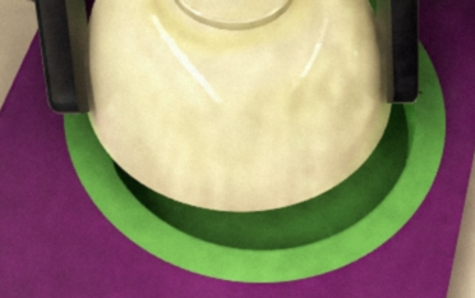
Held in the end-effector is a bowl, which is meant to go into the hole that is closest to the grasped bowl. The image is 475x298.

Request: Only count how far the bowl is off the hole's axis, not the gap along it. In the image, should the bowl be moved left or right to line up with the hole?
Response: Right
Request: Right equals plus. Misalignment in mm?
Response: -4.8 mm
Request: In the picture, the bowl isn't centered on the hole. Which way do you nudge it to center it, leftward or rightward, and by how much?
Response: Rightward, 4.8 mm
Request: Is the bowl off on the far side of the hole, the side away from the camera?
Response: Yes
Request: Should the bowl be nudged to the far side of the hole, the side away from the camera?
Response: No
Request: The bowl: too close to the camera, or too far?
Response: Too far
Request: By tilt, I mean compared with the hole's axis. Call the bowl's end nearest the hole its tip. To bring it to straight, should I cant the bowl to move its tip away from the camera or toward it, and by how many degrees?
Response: Tip away from the camera, 6°
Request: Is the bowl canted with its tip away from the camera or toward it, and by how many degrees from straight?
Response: Tip toward the camera, 6°
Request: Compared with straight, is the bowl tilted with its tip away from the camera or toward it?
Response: It's tilted with its tip toward the camera.
